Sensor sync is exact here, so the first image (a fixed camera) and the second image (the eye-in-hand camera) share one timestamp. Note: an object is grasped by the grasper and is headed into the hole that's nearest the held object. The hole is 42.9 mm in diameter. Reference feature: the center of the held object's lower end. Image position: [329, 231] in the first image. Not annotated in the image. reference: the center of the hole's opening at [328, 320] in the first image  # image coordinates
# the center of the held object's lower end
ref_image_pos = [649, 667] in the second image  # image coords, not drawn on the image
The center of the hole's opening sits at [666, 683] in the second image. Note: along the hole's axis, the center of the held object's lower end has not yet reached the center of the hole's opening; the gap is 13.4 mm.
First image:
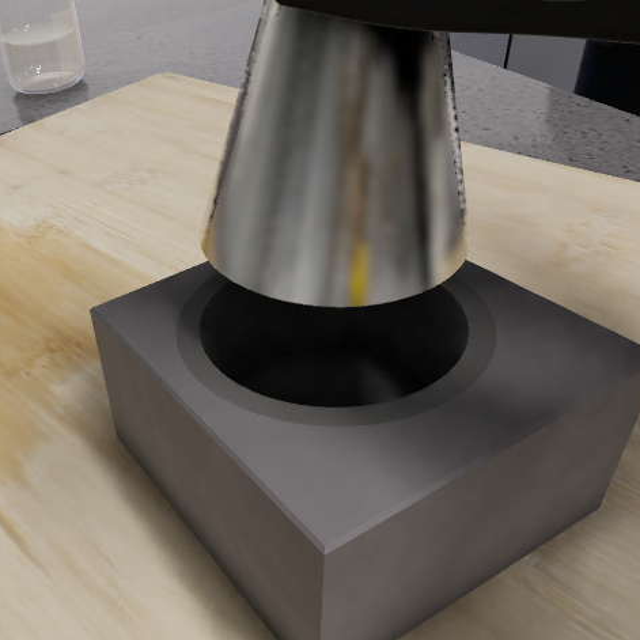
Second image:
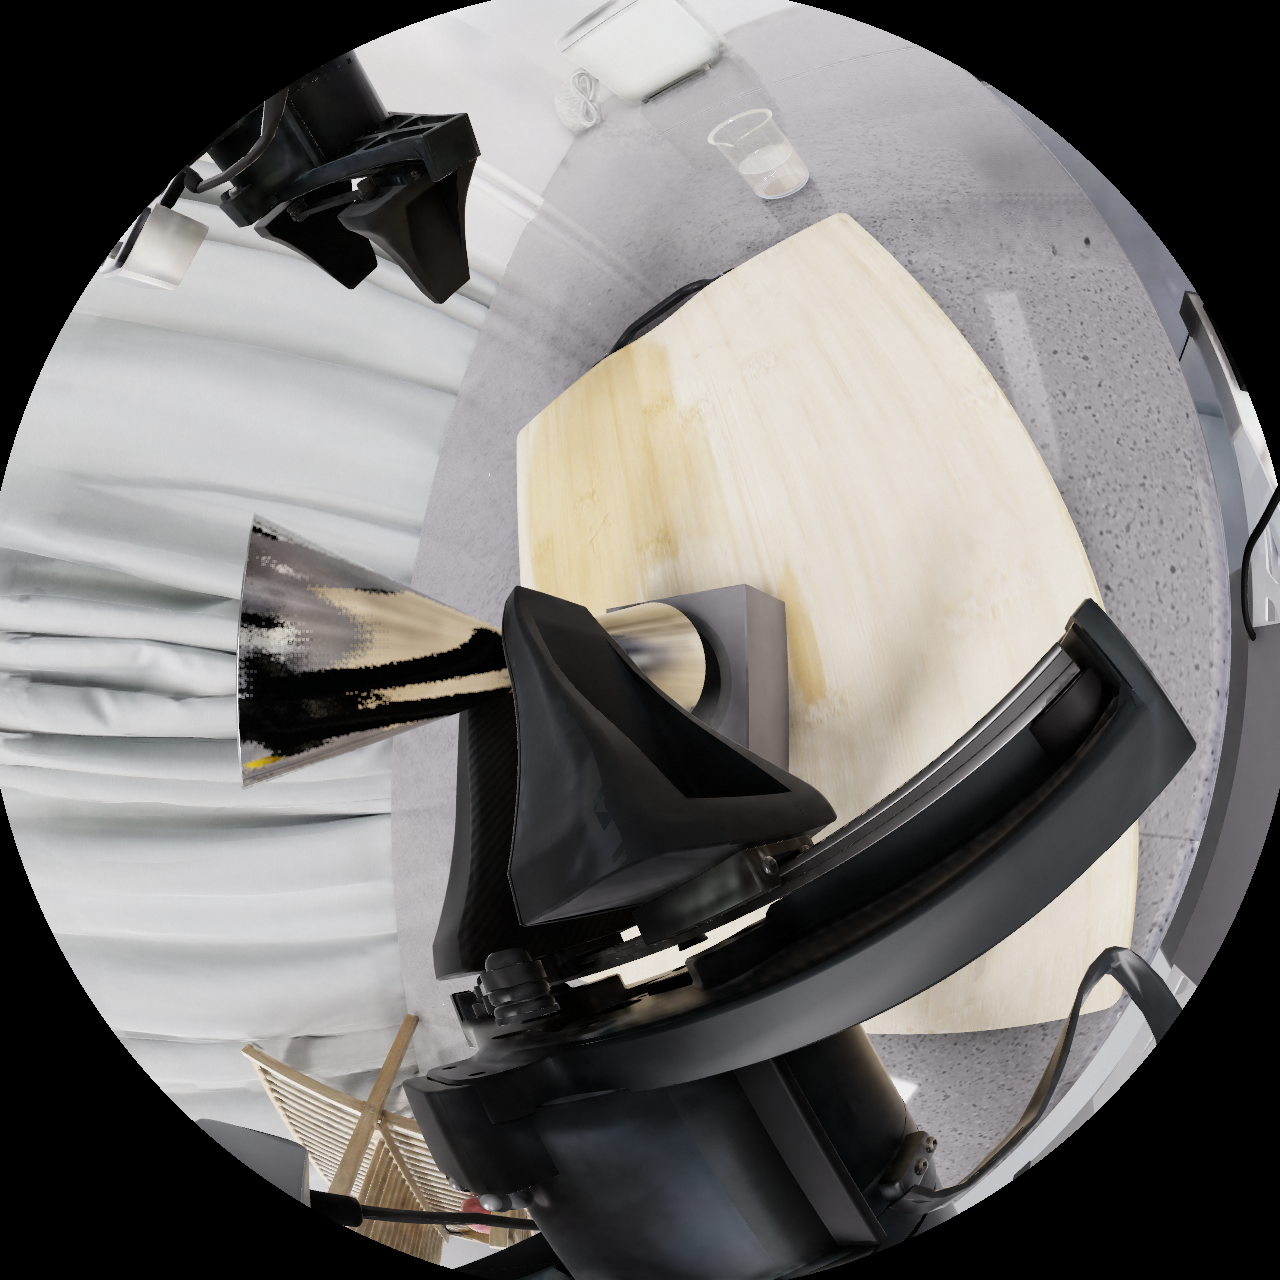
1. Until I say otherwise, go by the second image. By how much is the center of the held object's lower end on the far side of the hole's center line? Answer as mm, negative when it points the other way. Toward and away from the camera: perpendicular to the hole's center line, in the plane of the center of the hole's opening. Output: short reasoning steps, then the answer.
The second image: leading end at [649, 667], hole at [666, 683]
The first image: leading end at [329, 231], hole at [328, 320]
Let g be the gap along the axis, d the offset away from the second image's camera, and s the offset downward in the second image
s ≈ -4.7 mm
In the second image it looks 5.7 mm out along the axis: 0.6 g + 0.8 d + 0.02 s = 5.7
In the first image it looks 14.1 mm out along the axis: 0.82 g - 0.33 d - 0.47 s = 14.1
Solving: g = 13.4 mm, d = -2.8 mm
So: -2.8

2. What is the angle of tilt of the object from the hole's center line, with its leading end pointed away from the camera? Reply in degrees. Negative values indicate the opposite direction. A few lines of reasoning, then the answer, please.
If it were straight, the object would be seen about 40° from end-on
It's seen about 38° from end-on
Its tail end leans 40 - 38 = 2° towards the camera, so its leading end points away from the camera
So: 2

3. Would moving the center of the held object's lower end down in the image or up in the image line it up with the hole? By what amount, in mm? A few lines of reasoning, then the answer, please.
Leading end at [649, 667], hole at [666, 683]
Gap along the axis ≈ 13.4 mm
Pushed straight in, it lands at [674, 670]
Its miss has a component of 13.8 px up in the image
Scale that way ≈ 2.93 px/mm
Offset = 13.8 / 2.93 = 4.7 mm
So: Down, 4.7 mm

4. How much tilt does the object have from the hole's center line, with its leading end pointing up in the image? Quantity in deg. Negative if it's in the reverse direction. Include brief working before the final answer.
Leading end at [649, 667]
50 mm back along its center line: [519, 664]
If it were straight, that would be at [516, 654]
The difference has a component of 9.6 px down in the image
At about 4.2 px/mm, that's 9.6 / 4.2 = 2.3 mm
Its tail end leans asin(2.3 / 50) = 3° that way, so its leading end points up in the image
So: 3
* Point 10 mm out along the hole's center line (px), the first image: [330, 268]
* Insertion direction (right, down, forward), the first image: [0.12, 0.76, 0.64]
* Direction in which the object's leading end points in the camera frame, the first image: [0.08, 0.74, 0.67]
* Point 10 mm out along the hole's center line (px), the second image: [648, 682]
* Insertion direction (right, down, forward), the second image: [0.65, 0.11, 0.75]
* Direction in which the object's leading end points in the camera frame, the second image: [0.63, 0.06, 0.77]
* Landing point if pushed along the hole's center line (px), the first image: [327, 302]
